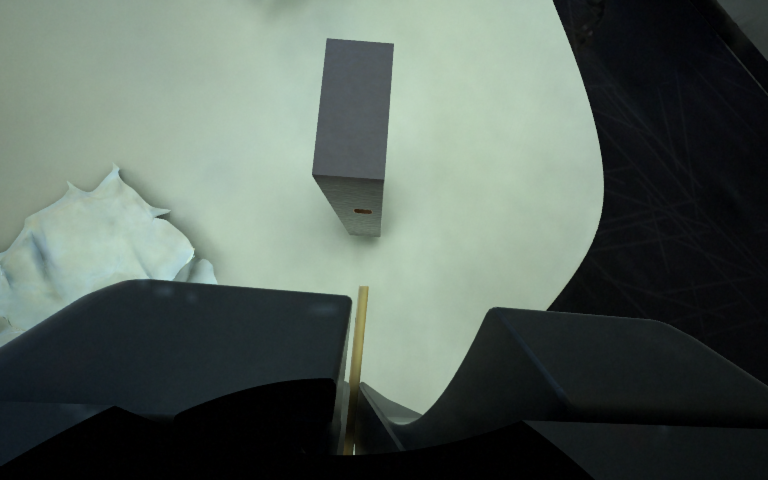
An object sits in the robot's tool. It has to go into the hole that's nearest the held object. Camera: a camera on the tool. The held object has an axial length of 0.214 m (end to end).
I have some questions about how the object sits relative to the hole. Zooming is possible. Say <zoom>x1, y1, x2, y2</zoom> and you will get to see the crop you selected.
<zoom>280, 160, 470, 350</zoom>
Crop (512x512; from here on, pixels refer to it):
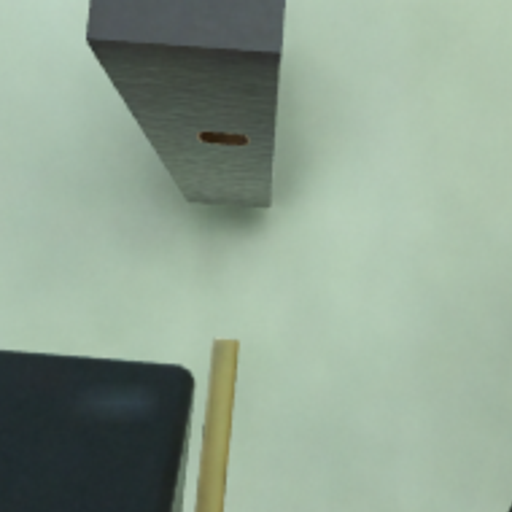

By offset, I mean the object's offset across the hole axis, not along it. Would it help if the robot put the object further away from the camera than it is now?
No

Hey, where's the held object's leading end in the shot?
(226, 338)

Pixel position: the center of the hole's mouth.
(223, 138)

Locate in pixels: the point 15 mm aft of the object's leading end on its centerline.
(216, 437)

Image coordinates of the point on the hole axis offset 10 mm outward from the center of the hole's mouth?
(218, 201)

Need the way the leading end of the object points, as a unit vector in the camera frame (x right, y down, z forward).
[0.09, -0.99, 0.12]

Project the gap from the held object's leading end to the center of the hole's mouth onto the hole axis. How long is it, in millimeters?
30.9 mm

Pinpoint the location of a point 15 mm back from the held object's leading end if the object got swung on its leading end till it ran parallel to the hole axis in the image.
(218, 438)

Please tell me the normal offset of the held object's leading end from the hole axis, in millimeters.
4.1 mm
